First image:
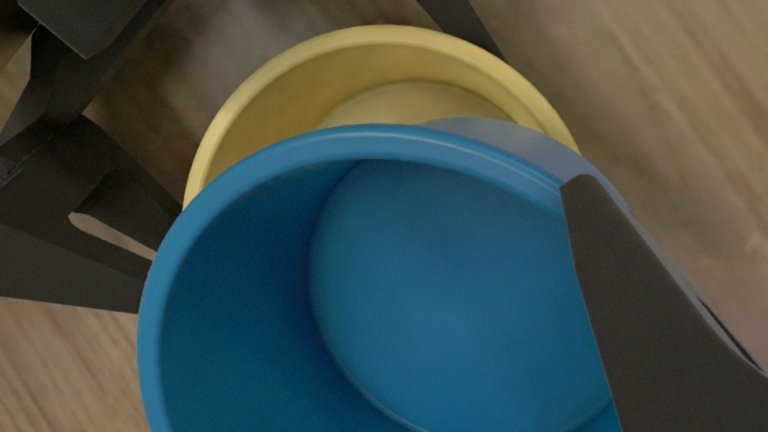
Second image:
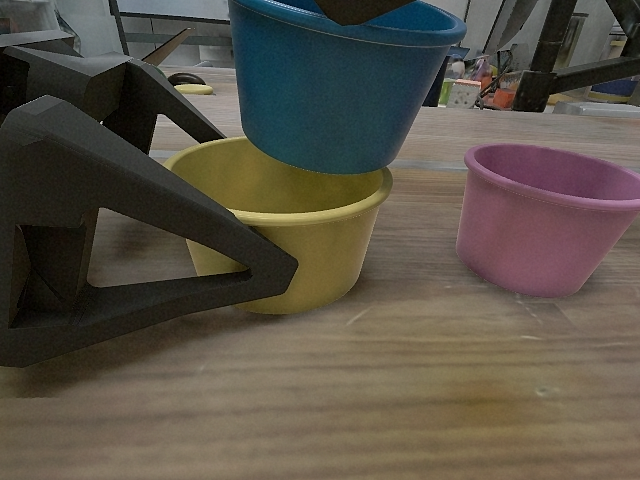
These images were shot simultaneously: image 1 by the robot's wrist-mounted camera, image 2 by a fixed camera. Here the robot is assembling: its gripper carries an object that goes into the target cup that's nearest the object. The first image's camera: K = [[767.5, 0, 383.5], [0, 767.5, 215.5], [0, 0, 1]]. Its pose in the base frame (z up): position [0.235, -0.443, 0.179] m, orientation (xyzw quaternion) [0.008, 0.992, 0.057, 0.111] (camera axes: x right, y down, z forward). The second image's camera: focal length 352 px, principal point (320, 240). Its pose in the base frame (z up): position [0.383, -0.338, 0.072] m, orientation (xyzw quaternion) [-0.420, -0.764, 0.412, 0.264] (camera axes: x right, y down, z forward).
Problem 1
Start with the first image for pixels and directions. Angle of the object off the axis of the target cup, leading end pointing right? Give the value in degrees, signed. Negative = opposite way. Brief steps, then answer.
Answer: Leading end at (471, 287)
30 mm back along its center line: (429, 361)
If it were straight, that would be at (449, 327)
The difference has a component of 20.6 px left
At about 6.39 px/mm, that's 20.6 / 6.39 = 3.2 mm
Its tail end leans asin(3.2 / 30) = 6° that way, so its leading end points right
Answer: 6

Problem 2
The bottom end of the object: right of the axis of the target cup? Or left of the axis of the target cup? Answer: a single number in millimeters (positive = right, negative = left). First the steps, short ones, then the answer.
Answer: Leading end at (471, 287), target cup at (377, 244)
Gap along the axis ≈ 10.7 mm
Pushed straight in, it lands at (476, 276)
Its miss has a component of 99.8 px right
Scale that way ≈ 4.75 px/mm
Offset = 99.8 / 4.75 = 21.0 mm
Answer: 21.0

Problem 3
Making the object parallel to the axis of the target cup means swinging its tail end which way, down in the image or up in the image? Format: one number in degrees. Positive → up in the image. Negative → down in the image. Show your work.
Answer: Leading end at (471, 287)
30 mm back along its center line: (429, 361)
If it were straight, that would be at (449, 327)
The difference has a component of 36.7 px down in the image
At about 6.26 px/mm, that's 36.7 / 6.26 = 5.9 mm
Its tail end leans asin(5.9 / 30) = 11° that way, so its leading end points up in the image
Answer: 11

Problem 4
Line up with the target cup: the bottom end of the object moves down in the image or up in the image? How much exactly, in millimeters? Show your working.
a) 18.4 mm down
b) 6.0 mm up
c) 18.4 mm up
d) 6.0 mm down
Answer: Leading end at (471, 287), target cup at (377, 244)
Gap along the axis ≈ 10.7 mm
Pushed straight in, it lands at (476, 276)
Its miss has a component of 28.4 px down in the image
Scale that way ≈ 4.74 px/mm
Offset = 28.4 / 4.74 = 6.0 mm
Answer: b
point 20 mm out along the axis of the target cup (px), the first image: (352, 260)
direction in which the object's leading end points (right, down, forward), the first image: [0.32, -0.30, 0.90]
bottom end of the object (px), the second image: (321, 131)
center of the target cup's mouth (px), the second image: (279, 165)
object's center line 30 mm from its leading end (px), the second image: (335, 55)
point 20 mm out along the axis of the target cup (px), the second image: (279, 114)
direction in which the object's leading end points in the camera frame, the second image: [-0.16, 0.72, 0.67]
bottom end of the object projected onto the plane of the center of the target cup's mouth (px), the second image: (320, 156)

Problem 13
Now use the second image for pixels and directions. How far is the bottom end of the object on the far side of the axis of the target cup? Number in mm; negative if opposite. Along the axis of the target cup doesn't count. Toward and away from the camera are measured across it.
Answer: 14.0

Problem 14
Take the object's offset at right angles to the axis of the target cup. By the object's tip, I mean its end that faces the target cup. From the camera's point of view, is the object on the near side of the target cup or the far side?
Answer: The far side.
